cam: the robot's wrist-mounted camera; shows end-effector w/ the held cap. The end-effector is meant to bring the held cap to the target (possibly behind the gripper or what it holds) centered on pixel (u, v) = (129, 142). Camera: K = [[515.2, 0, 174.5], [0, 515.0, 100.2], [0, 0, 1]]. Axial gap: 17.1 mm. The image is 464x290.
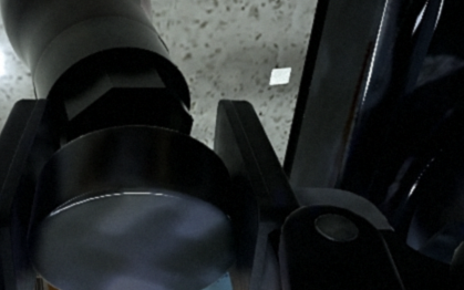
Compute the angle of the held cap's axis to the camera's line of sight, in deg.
51
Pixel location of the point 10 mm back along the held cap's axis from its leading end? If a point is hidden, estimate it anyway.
(135, 242)
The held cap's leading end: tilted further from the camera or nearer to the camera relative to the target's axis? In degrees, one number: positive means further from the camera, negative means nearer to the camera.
-5
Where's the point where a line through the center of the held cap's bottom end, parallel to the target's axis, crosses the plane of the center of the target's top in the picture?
(114, 134)
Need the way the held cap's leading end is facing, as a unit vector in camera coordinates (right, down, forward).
[-0.06, -0.66, 0.75]
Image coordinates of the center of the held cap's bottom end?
(135, 191)
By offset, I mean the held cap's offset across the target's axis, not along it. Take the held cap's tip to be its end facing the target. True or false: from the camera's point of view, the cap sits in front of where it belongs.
True
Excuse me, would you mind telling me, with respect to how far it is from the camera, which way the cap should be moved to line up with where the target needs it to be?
Farther from the camera
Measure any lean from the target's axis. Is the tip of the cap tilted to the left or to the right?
The tip is tilted to the right.
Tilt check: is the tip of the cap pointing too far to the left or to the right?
right
